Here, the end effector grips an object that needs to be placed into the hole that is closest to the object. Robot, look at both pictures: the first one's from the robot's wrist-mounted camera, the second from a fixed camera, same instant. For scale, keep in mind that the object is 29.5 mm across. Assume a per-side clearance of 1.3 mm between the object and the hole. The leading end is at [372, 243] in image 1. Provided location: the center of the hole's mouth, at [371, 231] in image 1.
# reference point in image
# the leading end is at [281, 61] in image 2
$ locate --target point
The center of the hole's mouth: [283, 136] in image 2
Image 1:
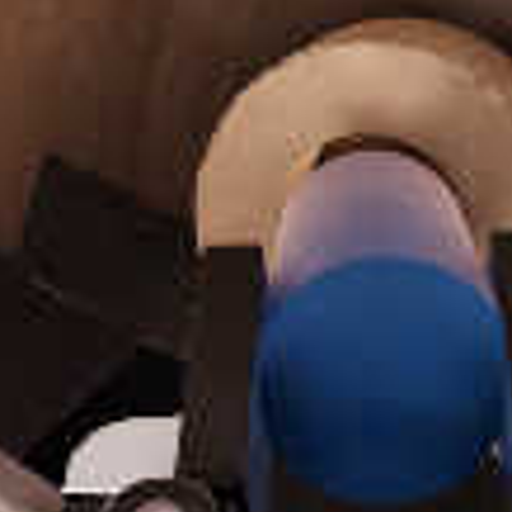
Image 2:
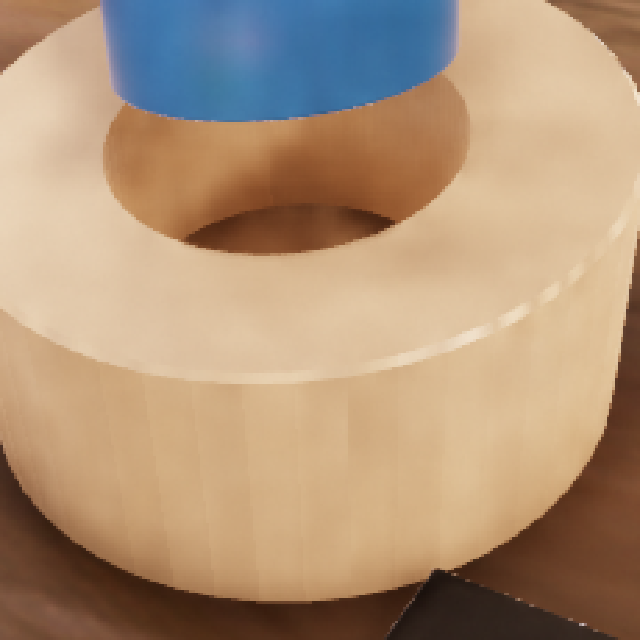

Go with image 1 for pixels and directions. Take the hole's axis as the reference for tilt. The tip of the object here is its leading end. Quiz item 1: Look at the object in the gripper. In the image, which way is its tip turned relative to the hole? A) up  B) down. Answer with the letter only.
B
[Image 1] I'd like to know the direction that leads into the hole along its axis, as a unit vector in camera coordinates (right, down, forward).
[0.27, -0.25, 0.93]
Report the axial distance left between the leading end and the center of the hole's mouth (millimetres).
6.4
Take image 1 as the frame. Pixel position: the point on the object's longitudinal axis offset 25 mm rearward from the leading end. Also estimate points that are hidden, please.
[376, 292]
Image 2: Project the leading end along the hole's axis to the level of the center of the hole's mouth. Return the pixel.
[284, 125]
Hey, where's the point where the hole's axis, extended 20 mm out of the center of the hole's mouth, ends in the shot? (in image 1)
[339, 272]
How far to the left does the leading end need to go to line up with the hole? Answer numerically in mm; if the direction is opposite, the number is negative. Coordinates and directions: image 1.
1.7
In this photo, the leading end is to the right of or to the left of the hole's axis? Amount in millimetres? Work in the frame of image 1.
1.7 mm right
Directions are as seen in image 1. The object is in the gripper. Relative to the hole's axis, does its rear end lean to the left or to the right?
Right
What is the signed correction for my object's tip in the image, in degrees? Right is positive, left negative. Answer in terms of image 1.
14.6°
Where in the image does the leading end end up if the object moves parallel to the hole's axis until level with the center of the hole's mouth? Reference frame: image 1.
[381, 231]
